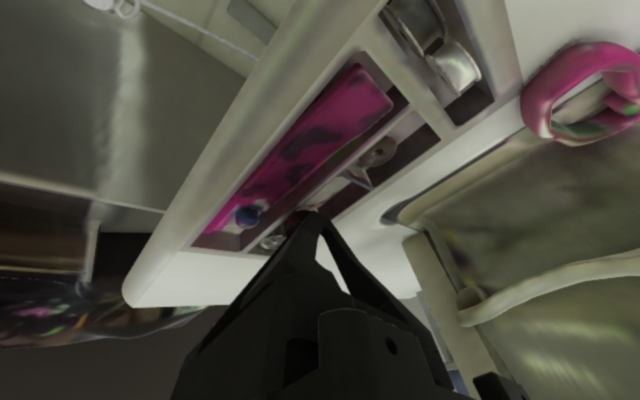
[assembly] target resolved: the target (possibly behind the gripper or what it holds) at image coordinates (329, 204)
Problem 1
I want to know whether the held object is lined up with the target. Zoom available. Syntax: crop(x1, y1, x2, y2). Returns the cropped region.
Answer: crop(180, 100, 390, 310)
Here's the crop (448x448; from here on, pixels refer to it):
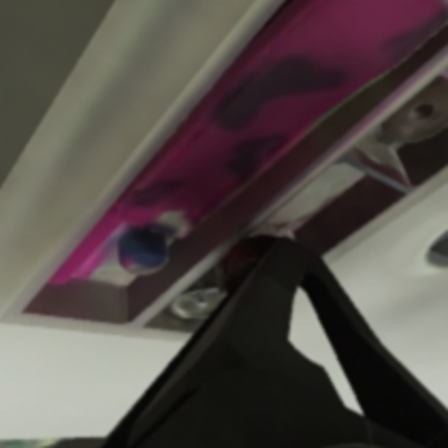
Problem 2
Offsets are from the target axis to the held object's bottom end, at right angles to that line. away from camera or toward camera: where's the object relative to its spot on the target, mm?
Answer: away from camera, 5.7 mm
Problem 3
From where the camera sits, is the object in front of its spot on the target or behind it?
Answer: behind
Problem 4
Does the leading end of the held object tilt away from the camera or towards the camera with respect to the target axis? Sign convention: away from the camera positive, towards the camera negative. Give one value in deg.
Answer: 12.3
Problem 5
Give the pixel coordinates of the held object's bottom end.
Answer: [258, 260]
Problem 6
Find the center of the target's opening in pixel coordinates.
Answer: [317, 222]
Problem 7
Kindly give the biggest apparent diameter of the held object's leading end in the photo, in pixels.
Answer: 72 px
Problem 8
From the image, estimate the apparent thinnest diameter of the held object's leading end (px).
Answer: 48 px
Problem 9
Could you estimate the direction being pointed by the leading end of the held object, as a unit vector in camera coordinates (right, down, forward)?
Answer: [-0.21, -0.66, 0.72]
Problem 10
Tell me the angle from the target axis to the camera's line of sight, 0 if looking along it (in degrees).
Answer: 57.4°
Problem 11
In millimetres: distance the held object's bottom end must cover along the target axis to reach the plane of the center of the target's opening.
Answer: 4.0 mm
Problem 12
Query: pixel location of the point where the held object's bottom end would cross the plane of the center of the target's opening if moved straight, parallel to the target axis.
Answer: [256, 248]
